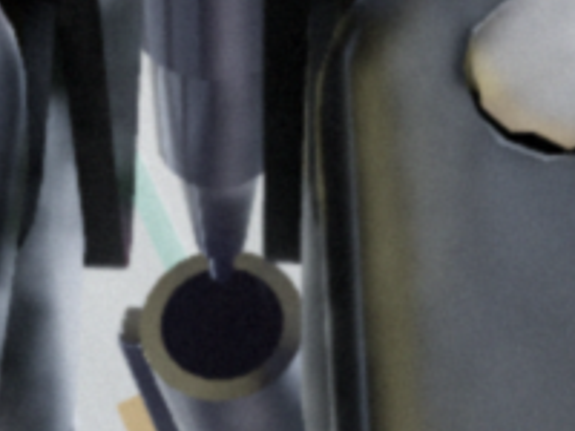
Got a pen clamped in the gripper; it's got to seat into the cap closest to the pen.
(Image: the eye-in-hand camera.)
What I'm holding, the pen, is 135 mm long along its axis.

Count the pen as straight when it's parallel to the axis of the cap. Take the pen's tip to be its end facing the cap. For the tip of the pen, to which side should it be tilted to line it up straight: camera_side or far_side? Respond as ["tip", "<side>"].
["tip", "far_side"]

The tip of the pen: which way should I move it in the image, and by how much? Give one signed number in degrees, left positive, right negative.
-9.4°

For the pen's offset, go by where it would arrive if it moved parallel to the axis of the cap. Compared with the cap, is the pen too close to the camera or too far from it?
Too far

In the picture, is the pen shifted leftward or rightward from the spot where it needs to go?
It's shifted rightward.
